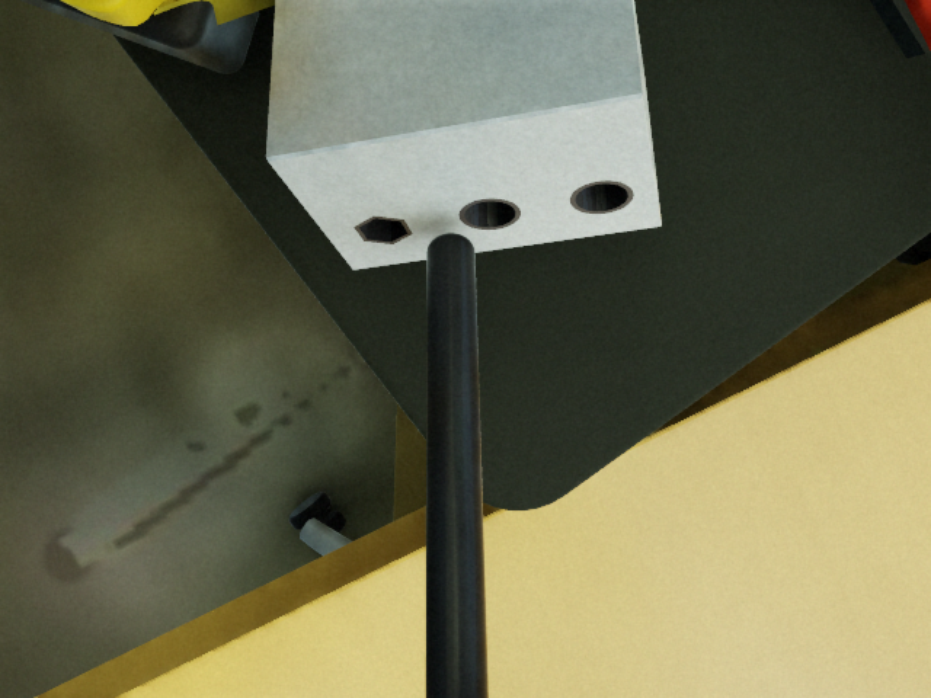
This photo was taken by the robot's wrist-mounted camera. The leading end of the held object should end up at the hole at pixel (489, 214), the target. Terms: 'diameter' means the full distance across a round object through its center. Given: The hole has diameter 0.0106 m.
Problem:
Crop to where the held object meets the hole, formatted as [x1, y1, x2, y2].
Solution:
[300, 130, 590, 420]
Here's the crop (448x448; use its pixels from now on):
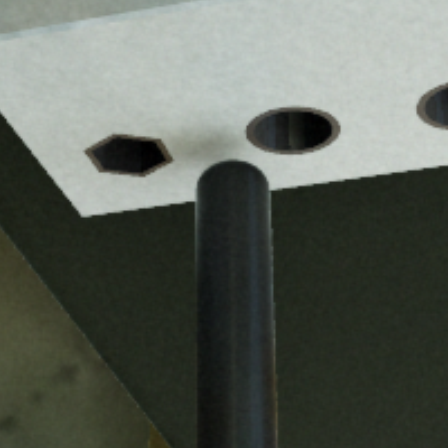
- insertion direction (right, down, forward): [-0.02, -0.92, 0.39]
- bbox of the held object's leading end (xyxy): [198, 152, 266, 195]

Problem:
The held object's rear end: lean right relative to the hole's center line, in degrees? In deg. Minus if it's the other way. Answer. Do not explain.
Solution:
0
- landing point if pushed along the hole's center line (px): (232, 142)
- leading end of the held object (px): (232, 174)
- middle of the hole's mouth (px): (293, 131)
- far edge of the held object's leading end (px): (233, 195)

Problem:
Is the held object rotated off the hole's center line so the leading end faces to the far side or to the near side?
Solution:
far side

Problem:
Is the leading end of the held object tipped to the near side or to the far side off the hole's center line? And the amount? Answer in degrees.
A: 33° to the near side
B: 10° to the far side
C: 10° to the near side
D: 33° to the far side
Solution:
B

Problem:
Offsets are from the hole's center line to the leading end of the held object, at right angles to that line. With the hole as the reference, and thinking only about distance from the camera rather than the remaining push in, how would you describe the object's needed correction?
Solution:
Closer to the camera

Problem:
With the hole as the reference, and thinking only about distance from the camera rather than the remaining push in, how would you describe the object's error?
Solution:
Further from the camera than the target
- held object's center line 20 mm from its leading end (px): (234, 296)
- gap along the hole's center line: 5 mm
